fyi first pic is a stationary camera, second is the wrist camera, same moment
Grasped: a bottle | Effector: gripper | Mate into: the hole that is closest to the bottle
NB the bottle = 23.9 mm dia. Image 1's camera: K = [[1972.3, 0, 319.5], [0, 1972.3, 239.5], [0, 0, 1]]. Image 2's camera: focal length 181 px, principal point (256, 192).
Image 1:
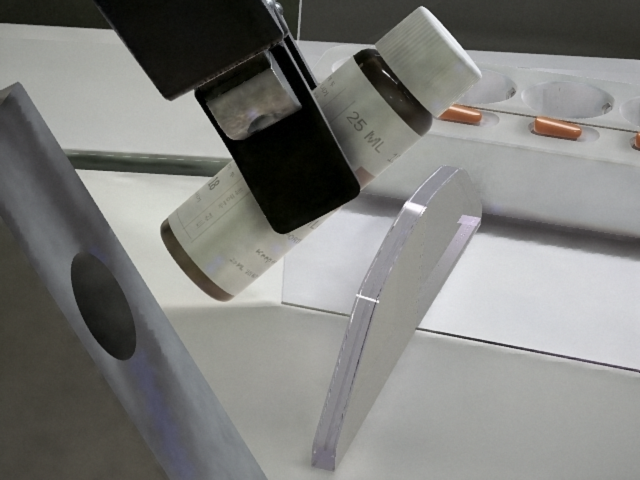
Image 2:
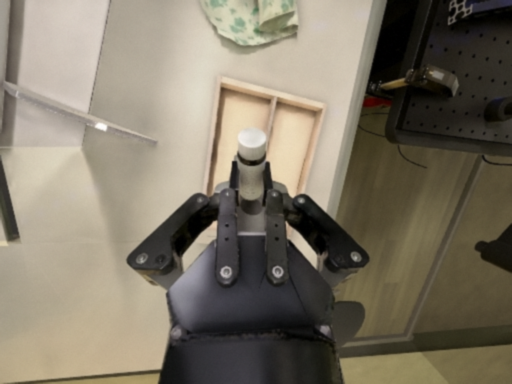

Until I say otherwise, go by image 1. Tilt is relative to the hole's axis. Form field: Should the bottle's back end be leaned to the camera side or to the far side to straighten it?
The back end should be leaned 7° to the camera side.

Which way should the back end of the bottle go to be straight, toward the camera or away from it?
Toward the camera, by 7°.

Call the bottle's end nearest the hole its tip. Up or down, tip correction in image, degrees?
Up 16°

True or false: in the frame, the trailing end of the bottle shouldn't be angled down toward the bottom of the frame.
False

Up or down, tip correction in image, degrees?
Up 16°

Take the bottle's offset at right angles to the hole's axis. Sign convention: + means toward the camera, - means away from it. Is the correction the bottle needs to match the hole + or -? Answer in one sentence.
The correction is +.

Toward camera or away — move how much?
6.2 mm toward the camera.

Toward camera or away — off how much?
6.2 mm away from the camera.
